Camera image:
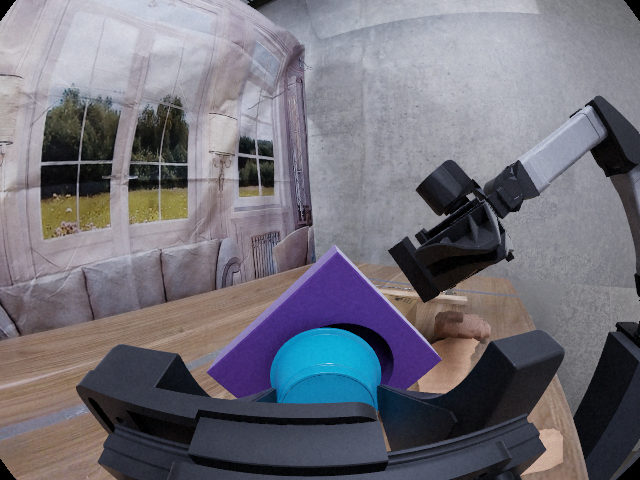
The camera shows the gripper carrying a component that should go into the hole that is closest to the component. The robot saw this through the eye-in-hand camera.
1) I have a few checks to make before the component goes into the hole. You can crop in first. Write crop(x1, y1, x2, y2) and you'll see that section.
crop(260, 220, 480, 440)
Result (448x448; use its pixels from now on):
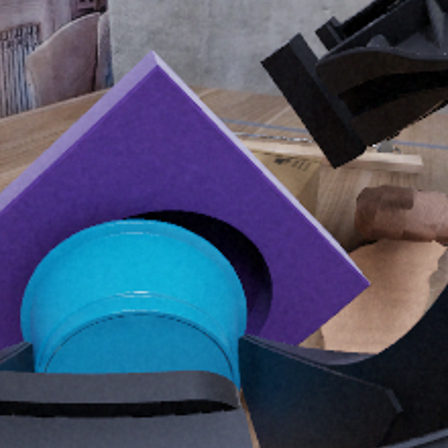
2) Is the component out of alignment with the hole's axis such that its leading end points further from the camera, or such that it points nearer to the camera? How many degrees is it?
further, 7 degrees
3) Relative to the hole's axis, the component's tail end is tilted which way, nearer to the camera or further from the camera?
nearer
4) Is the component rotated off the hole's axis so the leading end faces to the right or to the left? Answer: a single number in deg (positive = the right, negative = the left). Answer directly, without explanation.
-1
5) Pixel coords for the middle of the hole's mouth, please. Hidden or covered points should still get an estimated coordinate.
(165, 306)
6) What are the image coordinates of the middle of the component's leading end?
(134, 322)
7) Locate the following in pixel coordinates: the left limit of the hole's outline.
(57, 313)
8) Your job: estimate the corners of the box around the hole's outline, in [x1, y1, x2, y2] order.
[56, 210, 272, 384]
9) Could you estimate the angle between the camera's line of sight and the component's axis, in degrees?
29 degrees
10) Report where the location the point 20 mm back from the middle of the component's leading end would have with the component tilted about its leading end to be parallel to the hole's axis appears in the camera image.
(135, 359)
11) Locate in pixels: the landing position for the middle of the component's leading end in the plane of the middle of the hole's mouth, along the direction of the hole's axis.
(133, 308)
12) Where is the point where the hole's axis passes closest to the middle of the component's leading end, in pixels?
(167, 320)
